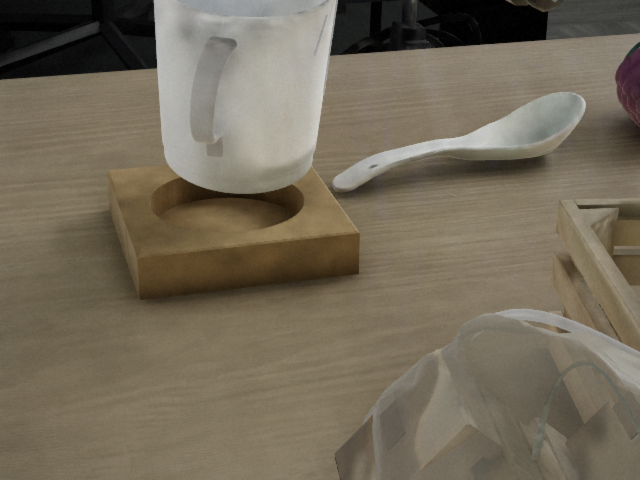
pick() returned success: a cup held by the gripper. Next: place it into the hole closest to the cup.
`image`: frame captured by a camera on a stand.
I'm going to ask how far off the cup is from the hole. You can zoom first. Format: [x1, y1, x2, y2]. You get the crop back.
[110, 0, 430, 320]
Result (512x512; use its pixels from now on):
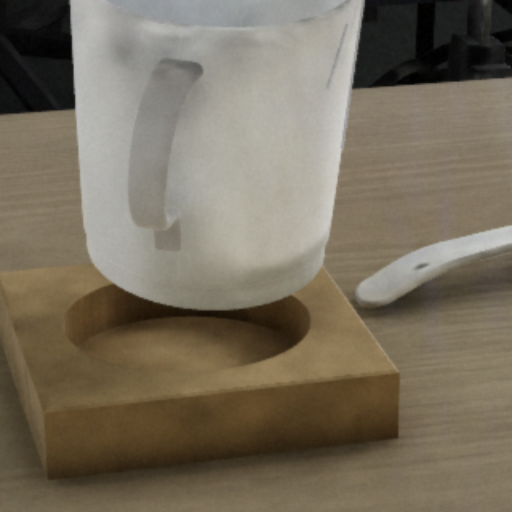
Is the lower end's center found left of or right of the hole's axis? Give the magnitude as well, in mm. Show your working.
Lower end at [205, 246], hole at [187, 320]
Gap along the axis ≈ 19.3 mm
Pushed straight in, it lands at [207, 311]
Its miss has a component of 20.1 px right
Scale that way ≈ 3.65 px/mm
Offset = 20.1 / 3.65 = 5.5 mm
Answer: right, 5.5 mm
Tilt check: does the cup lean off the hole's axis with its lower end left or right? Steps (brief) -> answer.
Lower end at [205, 246]
50 mm back along its center line: [213, 82]
If it were straight, that would be at [202, 69]
The difference has a component of 10.1 px right
At about 3.85 px/mm, that's 10.1 / 3.85 = 2.6 mm
Its upper end leans asin(2.6 / 50) = 3° that way, so its lower end points left
Answer: left
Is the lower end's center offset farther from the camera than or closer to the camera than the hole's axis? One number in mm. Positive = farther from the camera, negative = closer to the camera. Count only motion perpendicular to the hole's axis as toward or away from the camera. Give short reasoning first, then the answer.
Lower end at [205, 246], hole at [187, 320]
Gap along the axis ≈ 19.3 mm
Pushed straight in, it lands at [207, 311]
Its miss has a component of 8.1 px farther from the camera
Scale that way ≈ 1.47 px/mm
Offset = 8.1 / 1.47 = 5.5 mm
Answer: 5.5
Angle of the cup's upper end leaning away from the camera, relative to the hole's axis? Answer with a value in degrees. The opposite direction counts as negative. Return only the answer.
-10
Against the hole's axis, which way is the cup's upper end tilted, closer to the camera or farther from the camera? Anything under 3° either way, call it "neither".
closer
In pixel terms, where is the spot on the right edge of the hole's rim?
[311, 317]
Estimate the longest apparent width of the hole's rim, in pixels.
248 px
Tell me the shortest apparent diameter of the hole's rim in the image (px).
98 px
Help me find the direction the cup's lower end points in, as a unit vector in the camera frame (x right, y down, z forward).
[-0.07, 0.81, 0.58]
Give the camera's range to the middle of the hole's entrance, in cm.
59.1 cm
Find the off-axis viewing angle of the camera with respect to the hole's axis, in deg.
66°
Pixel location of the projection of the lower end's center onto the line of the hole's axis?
[185, 254]
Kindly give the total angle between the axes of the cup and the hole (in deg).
10°
